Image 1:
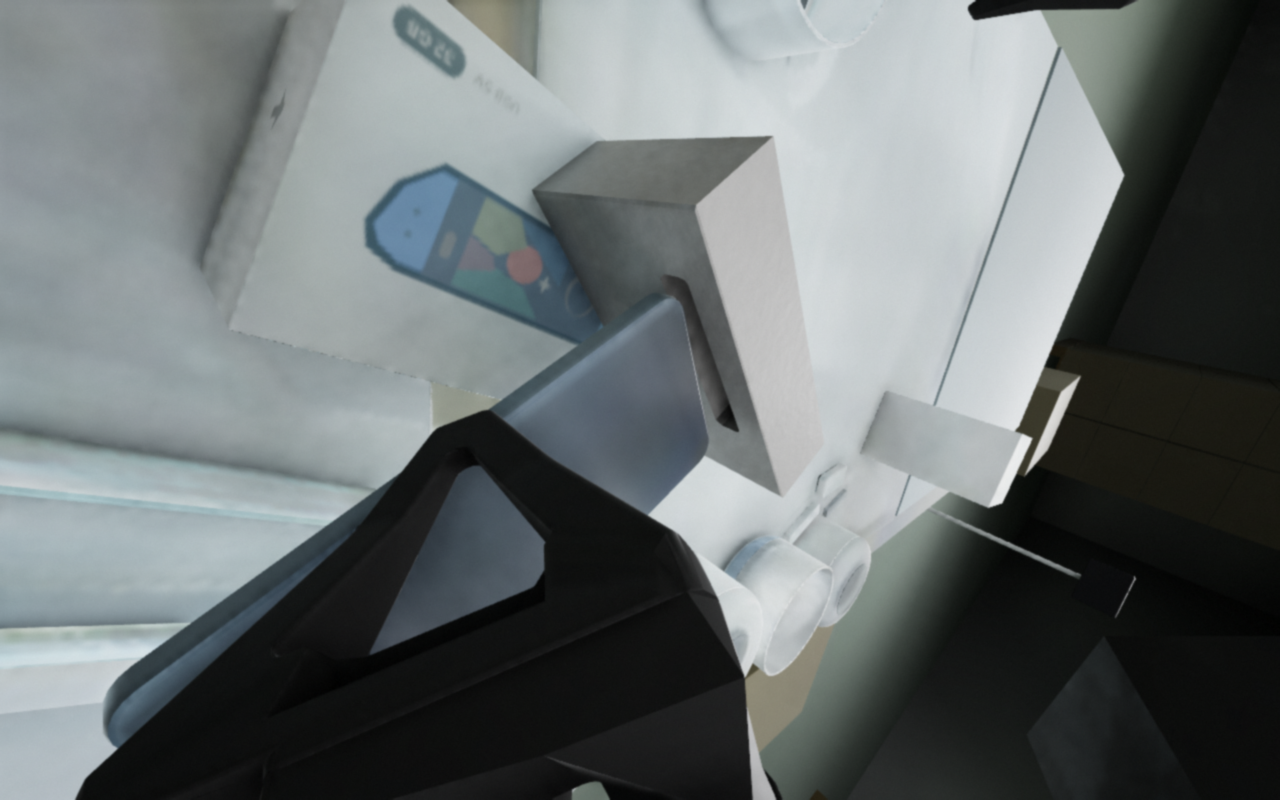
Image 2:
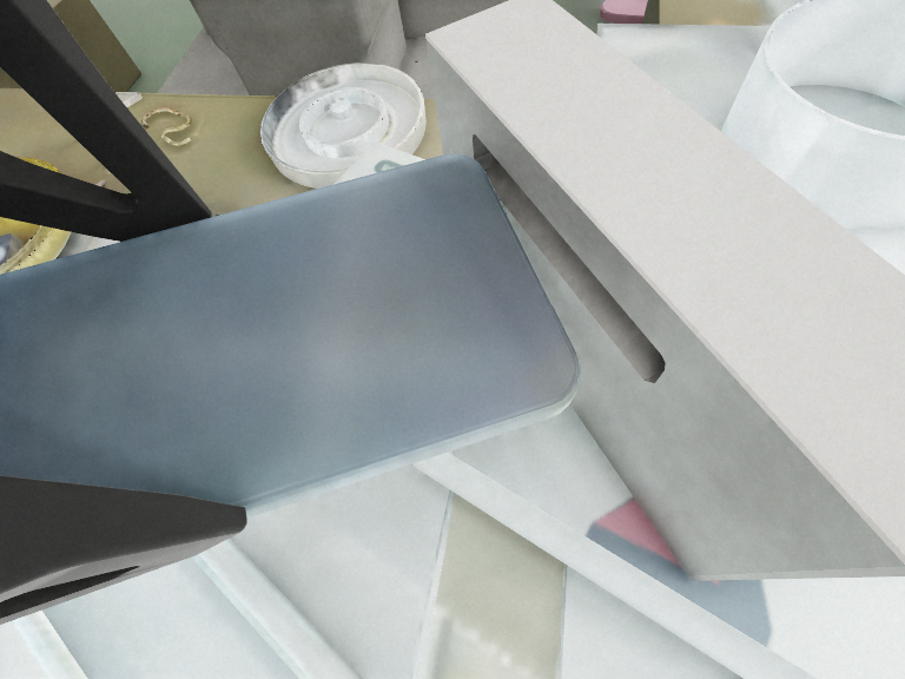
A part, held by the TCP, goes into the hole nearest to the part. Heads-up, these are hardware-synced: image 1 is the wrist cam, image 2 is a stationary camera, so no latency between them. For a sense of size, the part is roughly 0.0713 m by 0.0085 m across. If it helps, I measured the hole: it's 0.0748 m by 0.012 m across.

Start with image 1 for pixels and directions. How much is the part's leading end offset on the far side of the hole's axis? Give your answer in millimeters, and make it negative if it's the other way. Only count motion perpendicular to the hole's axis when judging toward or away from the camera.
0.3

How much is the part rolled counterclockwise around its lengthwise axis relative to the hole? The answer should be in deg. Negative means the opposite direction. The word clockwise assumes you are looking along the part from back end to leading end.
-0.8

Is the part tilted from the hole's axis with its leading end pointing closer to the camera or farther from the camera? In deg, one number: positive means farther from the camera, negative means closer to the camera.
8.6

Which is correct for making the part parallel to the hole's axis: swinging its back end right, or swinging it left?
right

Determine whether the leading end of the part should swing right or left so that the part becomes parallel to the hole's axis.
left

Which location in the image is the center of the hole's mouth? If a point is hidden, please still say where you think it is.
[704, 363]

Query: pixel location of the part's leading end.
[691, 375]

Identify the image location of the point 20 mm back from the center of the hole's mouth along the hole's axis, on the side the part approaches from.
[667, 401]

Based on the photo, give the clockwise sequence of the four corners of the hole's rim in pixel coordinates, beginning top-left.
[657, 272], [686, 279], [740, 433], [716, 422]

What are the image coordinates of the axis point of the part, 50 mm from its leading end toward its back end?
[586, 467]

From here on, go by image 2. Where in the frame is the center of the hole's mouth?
[551, 244]

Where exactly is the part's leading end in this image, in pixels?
[525, 258]

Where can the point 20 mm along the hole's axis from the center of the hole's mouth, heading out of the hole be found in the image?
[473, 282]

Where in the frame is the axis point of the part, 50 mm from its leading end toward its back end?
[308, 322]

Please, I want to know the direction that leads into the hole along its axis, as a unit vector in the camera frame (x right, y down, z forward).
[0.89, -0.45, 0.13]

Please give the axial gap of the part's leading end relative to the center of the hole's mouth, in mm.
6.8 mm

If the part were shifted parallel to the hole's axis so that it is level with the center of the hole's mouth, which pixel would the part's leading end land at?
[550, 246]

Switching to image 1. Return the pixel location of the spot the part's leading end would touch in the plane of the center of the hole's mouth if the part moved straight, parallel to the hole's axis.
[703, 362]
